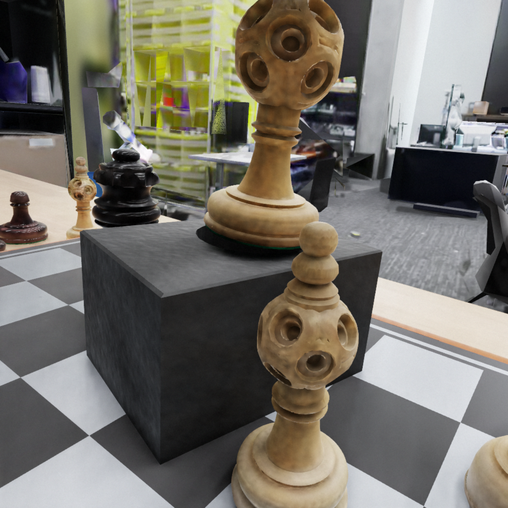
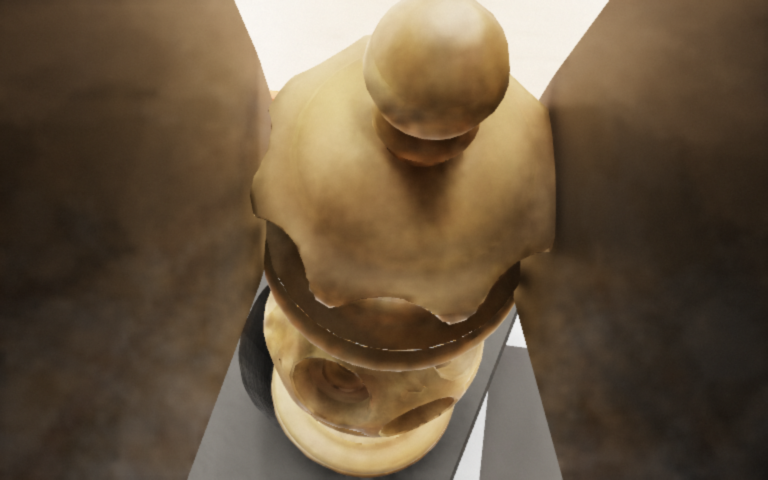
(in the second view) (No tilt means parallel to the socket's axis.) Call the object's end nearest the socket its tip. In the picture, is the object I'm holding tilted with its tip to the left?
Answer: Yes
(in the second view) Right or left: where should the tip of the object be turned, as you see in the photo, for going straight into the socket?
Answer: right
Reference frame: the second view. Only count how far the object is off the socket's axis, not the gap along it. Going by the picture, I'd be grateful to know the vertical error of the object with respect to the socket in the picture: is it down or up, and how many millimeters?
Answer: Down, 8 mm
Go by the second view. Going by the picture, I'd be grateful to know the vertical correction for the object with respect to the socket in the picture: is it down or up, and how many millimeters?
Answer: Up, 8 mm
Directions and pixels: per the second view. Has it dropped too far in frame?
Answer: Yes
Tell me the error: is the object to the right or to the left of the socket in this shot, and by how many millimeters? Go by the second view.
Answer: To the right, 6 millimeters
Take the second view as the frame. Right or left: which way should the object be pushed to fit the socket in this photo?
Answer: It should be pushed to the left.
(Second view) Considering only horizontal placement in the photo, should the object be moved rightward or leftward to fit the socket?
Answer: It should be moved leftward.
